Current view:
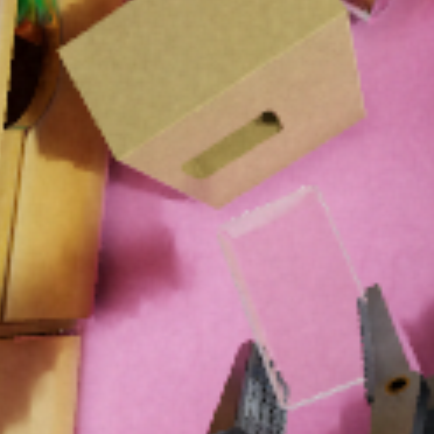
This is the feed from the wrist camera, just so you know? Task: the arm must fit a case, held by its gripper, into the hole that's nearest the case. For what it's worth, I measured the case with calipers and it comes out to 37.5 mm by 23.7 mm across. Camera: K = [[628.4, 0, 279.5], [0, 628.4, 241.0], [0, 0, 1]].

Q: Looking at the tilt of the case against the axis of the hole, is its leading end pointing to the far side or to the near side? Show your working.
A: If it were straight, the case would be seen about 77° from end-on
It's seen about 71° from end-on
Its tail end leans 77 - 71 = 6° to the near side, so its leading end points to the far side
=> far side
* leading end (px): x=269, y=210
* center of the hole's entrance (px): x=233, y=147
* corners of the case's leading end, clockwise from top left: x=210, y=224, x=314, y=178, x=323, y=198, x=229, y=239
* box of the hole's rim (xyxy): [176, 107, 285, 182]
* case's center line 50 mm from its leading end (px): x=324, y=349
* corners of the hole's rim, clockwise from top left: x=176, y=168, x=271, y=107, x=285, y=127, x=200, y=182
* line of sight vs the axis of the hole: 70°
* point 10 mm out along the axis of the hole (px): x=246, y=168
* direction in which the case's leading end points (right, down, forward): [-0.36, -0.89, 0.27]
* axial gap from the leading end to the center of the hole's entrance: 33.9 mm
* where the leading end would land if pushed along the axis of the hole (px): x=221, y=128
